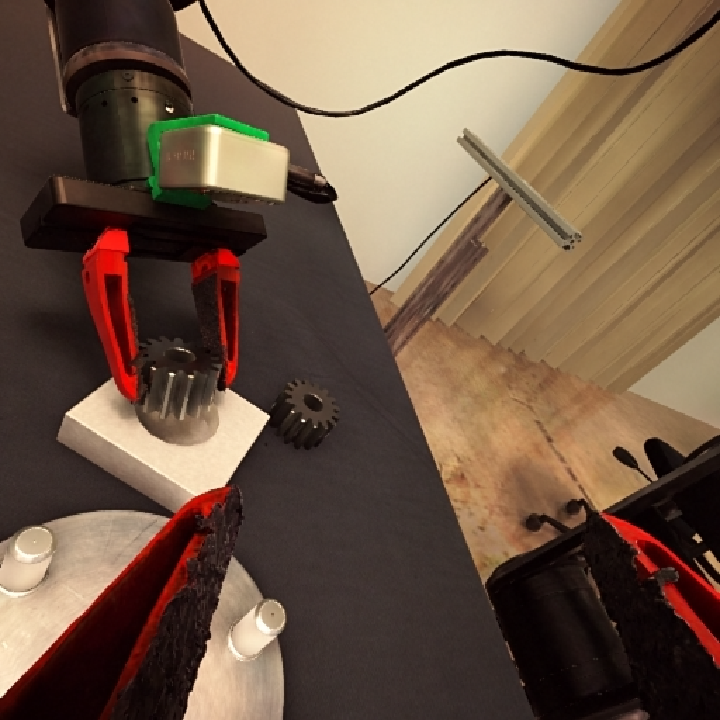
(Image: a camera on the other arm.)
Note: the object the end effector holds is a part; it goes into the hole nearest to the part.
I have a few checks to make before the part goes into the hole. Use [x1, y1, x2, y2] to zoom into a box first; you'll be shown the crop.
[70, 310, 260, 500]
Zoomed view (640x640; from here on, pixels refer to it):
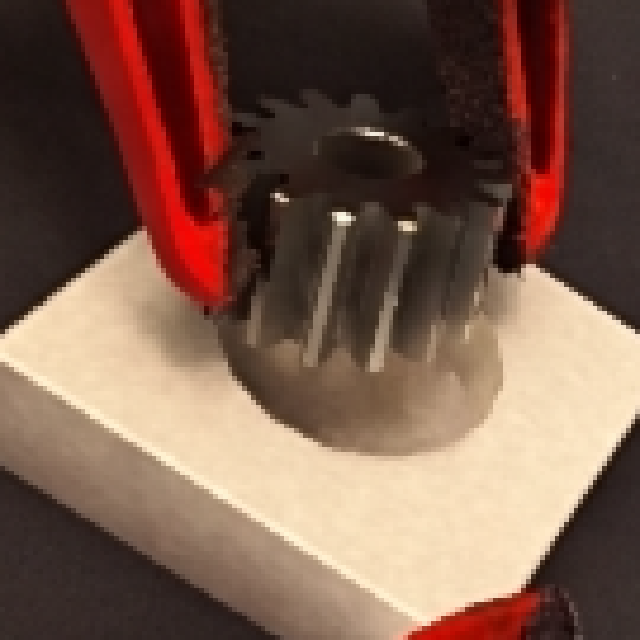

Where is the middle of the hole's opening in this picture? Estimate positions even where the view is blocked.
(366, 341)

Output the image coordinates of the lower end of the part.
(337, 294)

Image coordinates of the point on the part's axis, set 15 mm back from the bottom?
(356, 212)

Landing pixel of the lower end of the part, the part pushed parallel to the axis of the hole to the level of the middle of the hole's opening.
(321, 324)

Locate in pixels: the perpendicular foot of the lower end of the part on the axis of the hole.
(383, 312)

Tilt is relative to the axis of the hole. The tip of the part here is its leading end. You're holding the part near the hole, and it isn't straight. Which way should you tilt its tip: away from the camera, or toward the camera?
away

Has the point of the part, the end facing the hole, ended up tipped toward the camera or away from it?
Toward the camera

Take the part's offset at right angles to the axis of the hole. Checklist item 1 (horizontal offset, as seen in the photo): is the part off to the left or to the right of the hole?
Left

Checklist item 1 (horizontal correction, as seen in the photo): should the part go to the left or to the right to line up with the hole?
Right

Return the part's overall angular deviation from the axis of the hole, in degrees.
19
